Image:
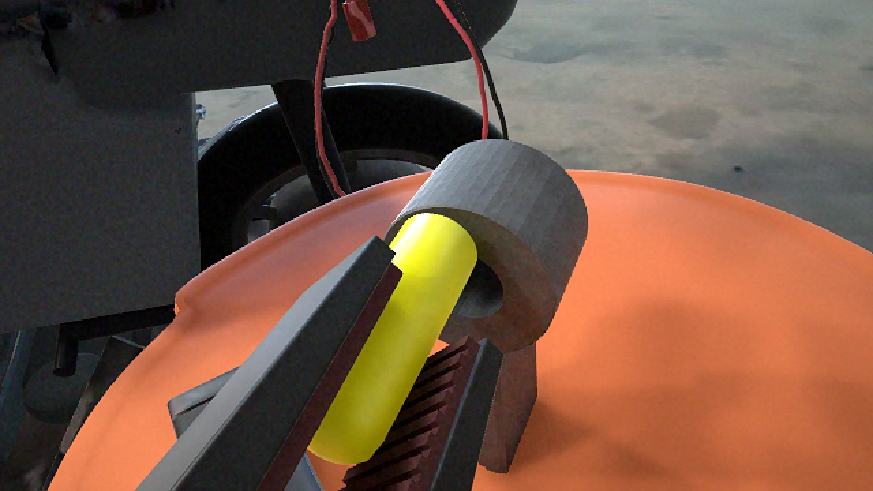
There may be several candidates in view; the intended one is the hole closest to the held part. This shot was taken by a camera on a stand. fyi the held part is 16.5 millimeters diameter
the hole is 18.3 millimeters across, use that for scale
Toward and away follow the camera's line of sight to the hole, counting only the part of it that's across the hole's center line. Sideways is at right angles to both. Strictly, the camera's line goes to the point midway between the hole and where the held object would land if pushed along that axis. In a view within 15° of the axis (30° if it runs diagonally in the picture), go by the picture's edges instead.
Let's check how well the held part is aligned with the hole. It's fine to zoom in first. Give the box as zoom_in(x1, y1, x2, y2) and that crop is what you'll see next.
zoom_in(140, 11, 620, 491)
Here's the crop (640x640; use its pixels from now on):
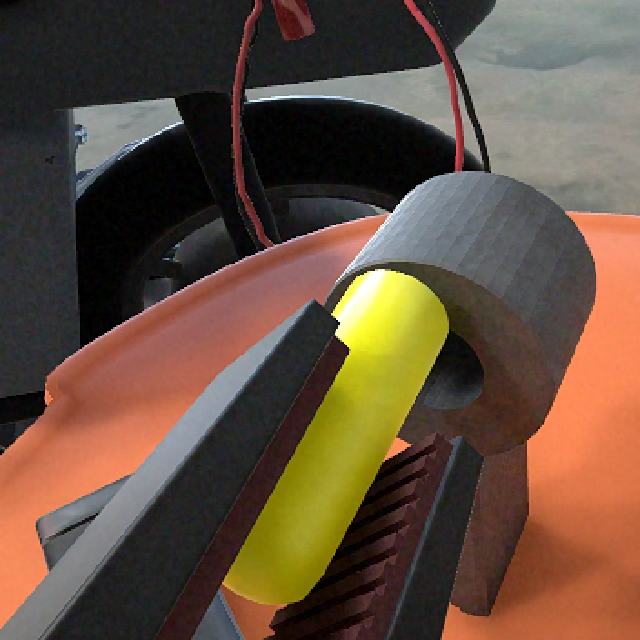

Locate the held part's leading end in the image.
[398, 312]

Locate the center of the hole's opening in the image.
[430, 366]

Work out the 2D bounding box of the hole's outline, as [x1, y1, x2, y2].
[378, 319, 484, 409]

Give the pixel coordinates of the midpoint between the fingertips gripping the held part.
[337, 434]

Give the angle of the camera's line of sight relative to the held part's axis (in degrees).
45.3°

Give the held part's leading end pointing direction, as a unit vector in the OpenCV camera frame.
[0.36, -0.62, 0.70]

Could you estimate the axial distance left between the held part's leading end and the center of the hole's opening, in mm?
3.2 mm

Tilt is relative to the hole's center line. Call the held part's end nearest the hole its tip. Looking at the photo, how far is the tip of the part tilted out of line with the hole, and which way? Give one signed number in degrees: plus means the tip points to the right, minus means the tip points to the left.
-3.1°

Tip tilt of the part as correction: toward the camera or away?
As correction, the tip should be tilted 1.6° away from the camera.

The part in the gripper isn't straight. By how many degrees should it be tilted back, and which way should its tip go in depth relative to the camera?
1.6°, tip away from the camera

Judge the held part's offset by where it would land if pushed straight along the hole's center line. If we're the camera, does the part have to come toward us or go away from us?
away from us

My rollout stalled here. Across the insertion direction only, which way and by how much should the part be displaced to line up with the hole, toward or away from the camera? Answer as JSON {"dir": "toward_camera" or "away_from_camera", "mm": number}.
{"dir": "away_from_camera", "mm": 9.4}
